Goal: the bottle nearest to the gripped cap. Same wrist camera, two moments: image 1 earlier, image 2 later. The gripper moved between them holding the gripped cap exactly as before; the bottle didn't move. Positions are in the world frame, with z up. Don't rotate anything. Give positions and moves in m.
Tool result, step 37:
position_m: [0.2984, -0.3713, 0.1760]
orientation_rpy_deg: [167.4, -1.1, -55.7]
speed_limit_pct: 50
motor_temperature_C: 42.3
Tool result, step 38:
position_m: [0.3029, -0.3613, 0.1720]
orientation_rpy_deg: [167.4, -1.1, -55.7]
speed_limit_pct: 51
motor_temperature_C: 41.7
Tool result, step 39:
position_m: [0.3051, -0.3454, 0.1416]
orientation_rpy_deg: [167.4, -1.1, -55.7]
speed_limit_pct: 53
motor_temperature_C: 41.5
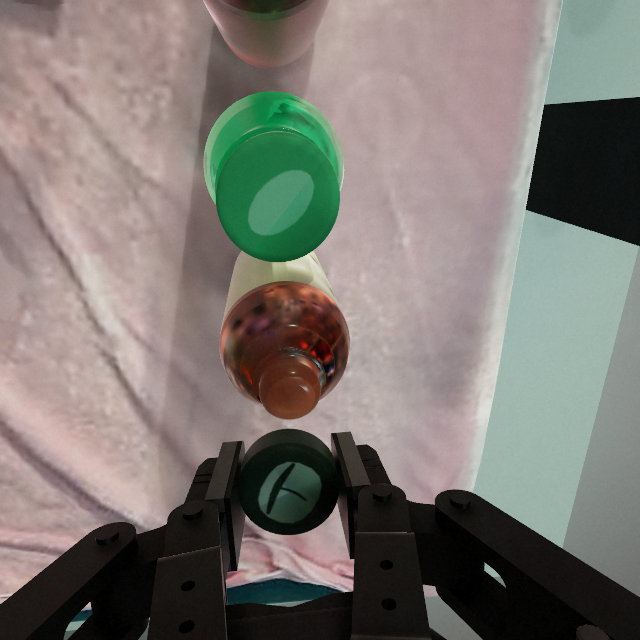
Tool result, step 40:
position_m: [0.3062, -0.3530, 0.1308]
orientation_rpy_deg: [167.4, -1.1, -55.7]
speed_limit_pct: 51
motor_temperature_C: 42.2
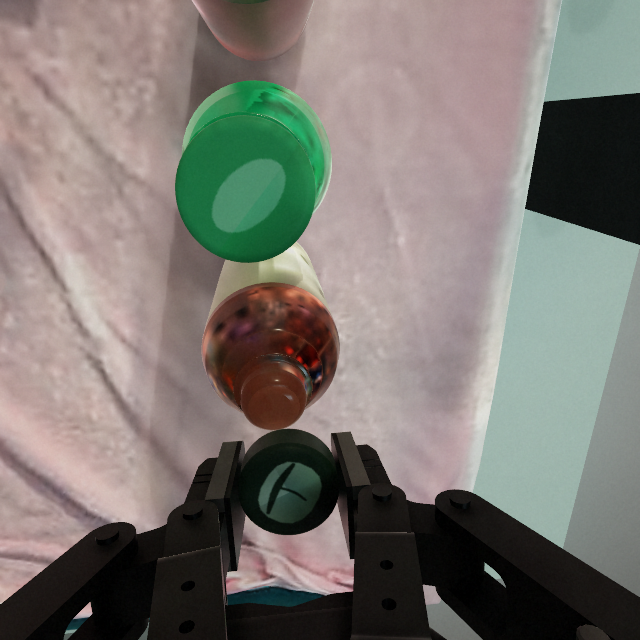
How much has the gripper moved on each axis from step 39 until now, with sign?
[0.0011, -0.0076, -0.0108]
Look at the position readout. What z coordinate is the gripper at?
0.1308 m
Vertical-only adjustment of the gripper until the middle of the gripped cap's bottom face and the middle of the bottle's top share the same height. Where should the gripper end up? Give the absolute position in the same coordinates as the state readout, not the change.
[0.3062, -0.3530, 0.1017]
